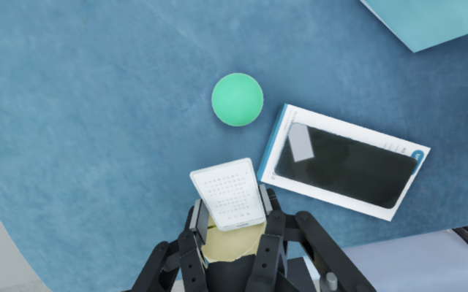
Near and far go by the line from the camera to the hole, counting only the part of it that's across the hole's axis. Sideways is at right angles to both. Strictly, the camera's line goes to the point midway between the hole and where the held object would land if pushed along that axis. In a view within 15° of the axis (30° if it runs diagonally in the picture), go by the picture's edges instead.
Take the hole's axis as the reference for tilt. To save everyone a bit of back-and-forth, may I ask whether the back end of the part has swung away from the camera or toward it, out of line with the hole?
Toward
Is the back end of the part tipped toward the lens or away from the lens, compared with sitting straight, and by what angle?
Toward the lens, 3°
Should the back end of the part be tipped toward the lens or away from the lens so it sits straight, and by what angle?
Away from the lens, 3°
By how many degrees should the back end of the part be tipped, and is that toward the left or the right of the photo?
3°, toward the left.
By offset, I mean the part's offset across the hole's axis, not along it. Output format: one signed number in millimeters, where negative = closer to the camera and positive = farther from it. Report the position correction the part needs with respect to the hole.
17.6
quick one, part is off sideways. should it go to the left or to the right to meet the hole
to the left
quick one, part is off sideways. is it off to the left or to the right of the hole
to the right
